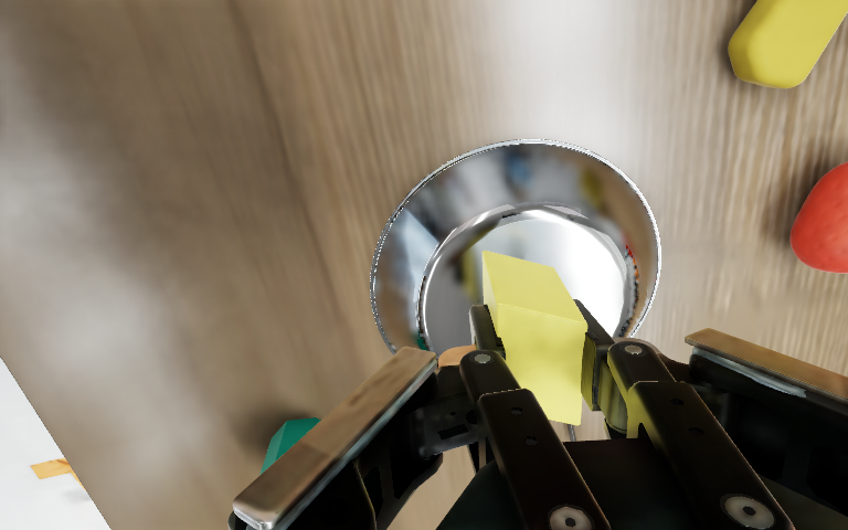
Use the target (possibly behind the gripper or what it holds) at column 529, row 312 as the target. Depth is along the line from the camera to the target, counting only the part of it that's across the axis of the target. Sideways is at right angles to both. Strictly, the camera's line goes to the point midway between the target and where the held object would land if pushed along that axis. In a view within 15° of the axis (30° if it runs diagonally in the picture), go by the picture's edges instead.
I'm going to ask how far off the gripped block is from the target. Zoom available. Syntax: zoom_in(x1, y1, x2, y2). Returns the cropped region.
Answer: zoom_in(270, 70, 730, 530)
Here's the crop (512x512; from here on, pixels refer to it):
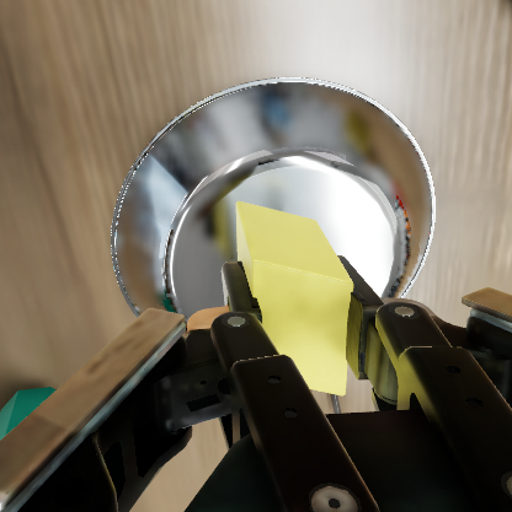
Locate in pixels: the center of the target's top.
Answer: [288, 269]
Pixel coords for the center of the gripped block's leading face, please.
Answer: [276, 261]
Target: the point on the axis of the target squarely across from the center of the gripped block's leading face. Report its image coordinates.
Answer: [300, 290]
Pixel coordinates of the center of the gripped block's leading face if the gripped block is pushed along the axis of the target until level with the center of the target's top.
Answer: [266, 241]
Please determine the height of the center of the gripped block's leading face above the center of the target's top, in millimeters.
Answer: 15.1
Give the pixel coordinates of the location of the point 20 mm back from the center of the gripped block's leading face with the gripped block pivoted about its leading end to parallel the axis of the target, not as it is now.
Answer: [291, 292]
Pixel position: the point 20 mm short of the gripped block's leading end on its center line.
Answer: [287, 292]
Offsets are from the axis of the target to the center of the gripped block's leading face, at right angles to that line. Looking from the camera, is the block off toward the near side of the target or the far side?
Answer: Near side
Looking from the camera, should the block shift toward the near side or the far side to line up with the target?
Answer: Far side
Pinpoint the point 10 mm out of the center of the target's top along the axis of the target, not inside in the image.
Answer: [296, 283]
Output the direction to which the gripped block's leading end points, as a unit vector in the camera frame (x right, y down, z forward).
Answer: [0.01, -0.42, 0.91]
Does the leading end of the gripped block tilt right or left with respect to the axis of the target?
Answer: Right
